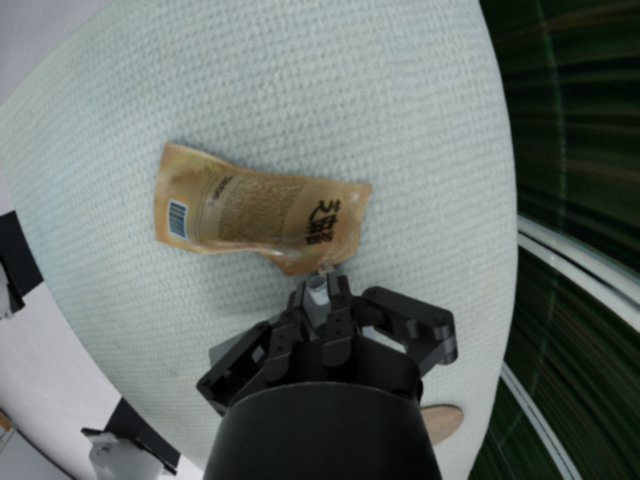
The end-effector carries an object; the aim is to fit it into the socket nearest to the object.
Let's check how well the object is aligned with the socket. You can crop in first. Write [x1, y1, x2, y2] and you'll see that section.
[280, 260, 380, 360]
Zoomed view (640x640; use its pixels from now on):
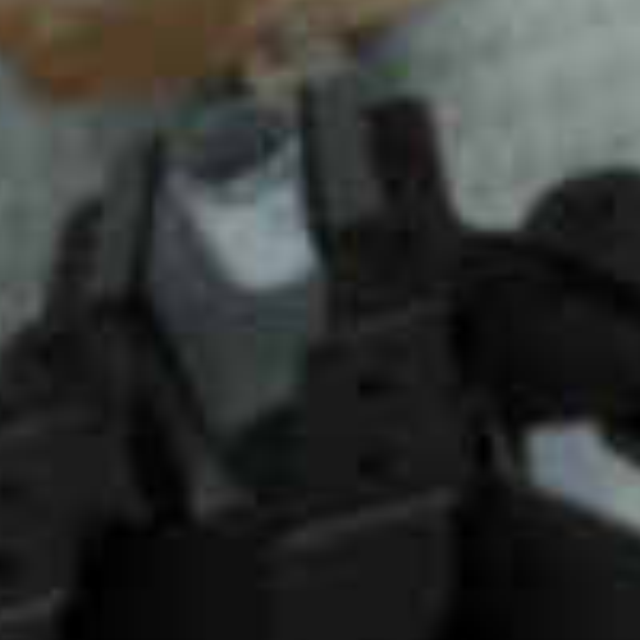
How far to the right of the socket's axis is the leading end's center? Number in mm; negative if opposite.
9
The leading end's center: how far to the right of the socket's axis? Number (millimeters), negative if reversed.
9
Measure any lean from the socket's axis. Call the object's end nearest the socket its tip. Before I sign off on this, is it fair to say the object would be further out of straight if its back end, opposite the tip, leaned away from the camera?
No
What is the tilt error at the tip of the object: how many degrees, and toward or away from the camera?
6° away from the camera
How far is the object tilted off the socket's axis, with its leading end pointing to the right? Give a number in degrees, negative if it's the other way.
3
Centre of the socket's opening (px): (285, 446)
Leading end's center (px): (284, 244)
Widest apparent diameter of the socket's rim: 139 px
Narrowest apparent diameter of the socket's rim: 83 px
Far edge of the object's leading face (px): (267, 208)
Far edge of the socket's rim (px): (270, 408)
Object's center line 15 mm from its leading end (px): (238, 146)
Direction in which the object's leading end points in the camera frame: [0.35, 0.83, 0.44]
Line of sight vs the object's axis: 52 degrees
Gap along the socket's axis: 27 mm
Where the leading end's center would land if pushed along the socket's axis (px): (355, 416)
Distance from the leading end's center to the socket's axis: 9 mm
